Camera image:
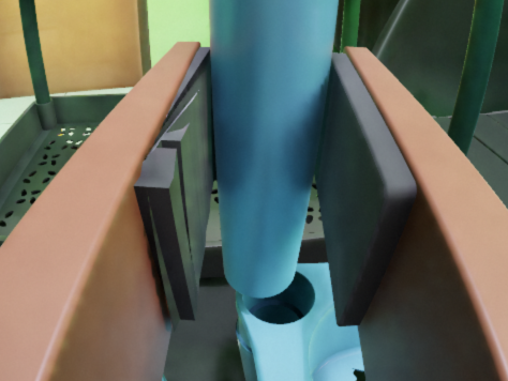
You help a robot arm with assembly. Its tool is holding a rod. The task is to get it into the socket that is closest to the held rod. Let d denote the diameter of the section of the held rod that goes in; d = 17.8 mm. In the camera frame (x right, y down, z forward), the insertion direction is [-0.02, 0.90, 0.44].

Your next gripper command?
Swing the rod's back end 2° farther from the camera, pivoting on its lower end. Move the rod 5.6 mm right. Then guide it straight in.

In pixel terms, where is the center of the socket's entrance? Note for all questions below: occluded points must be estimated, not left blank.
[278, 293]

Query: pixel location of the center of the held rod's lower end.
[259, 271]

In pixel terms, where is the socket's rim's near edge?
[276, 323]

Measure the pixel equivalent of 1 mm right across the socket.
3.7

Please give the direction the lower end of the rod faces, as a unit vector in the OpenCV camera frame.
[-0.03, 0.88, 0.47]

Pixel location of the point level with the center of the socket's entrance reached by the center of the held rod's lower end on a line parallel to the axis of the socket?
[258, 293]

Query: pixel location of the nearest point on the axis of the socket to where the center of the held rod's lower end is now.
[281, 272]

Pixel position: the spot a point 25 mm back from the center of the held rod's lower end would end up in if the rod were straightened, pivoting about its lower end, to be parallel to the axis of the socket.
[263, 195]

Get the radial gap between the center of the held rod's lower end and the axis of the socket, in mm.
5.6
